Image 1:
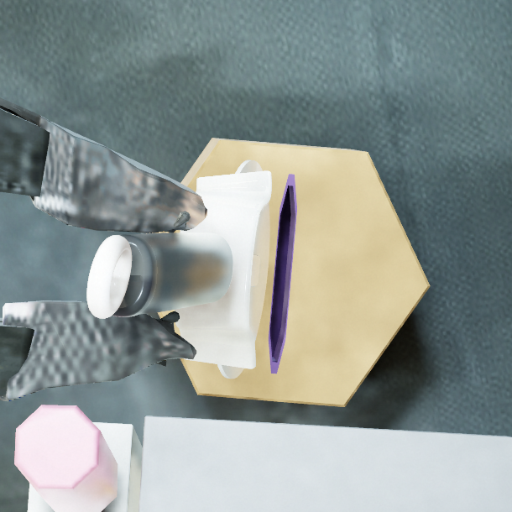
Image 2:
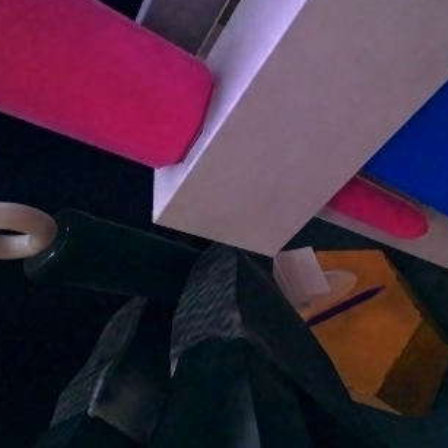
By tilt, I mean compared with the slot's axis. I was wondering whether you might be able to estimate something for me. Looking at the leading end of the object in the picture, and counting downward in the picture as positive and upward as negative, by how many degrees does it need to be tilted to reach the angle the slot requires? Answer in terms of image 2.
+9°
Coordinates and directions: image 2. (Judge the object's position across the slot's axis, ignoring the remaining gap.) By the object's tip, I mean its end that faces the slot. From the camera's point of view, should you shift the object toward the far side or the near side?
The far side
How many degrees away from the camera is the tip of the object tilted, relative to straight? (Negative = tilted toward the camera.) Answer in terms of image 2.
15°
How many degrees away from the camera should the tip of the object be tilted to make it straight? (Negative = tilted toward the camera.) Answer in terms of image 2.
-15°
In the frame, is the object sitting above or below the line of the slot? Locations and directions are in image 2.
Below
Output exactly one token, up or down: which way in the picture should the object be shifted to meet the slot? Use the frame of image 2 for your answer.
up
